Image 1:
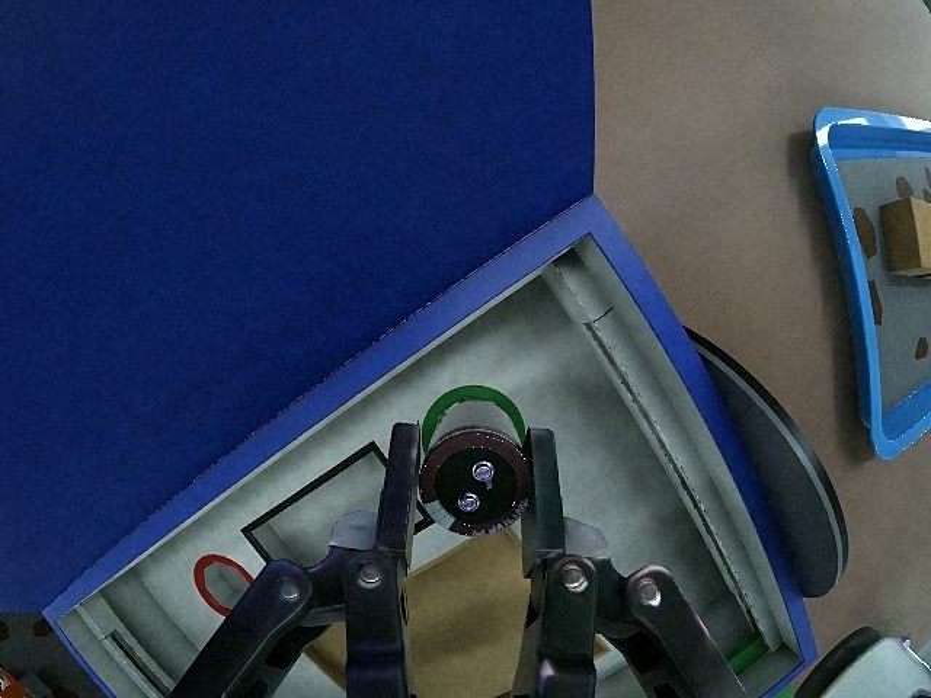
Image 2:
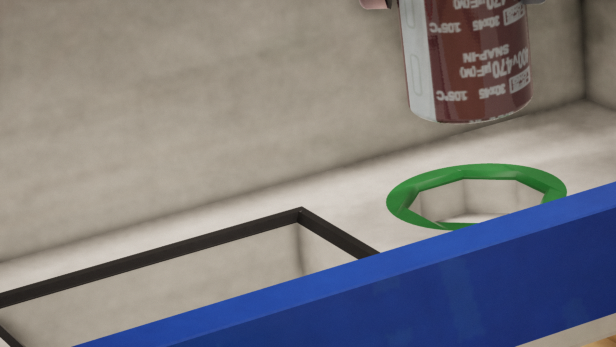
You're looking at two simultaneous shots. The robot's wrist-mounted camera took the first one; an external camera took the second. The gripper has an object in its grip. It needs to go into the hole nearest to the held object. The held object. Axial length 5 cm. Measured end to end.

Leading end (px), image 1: (475, 440)
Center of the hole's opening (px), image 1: (473, 436)
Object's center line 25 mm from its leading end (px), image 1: (475, 462)
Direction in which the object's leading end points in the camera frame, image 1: [0.02, -0.06, 1.00]
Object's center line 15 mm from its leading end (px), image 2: (465, 44)
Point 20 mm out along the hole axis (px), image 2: (470, 118)
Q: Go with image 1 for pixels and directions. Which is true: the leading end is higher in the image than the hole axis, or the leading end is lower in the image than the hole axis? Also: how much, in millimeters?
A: Higher, 4.0 mm
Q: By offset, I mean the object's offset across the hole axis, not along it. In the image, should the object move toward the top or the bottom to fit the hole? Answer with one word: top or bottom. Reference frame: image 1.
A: bottom
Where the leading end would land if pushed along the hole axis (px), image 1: (473, 427)
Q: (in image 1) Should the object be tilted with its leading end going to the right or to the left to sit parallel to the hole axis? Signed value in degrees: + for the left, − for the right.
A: +1
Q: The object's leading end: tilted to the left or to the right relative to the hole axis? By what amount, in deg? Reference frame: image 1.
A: Right, 1°
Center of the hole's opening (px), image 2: (475, 195)
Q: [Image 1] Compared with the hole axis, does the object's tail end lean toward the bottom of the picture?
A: Yes
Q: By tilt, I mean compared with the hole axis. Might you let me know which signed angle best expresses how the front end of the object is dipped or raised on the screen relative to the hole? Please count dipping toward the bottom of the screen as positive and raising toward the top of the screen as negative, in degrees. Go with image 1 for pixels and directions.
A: -2°
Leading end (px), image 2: (471, 102)
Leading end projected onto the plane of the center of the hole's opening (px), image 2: (476, 189)
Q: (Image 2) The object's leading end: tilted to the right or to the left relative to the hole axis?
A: Right
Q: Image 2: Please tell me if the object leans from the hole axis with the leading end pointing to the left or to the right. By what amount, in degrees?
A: Right, 2°
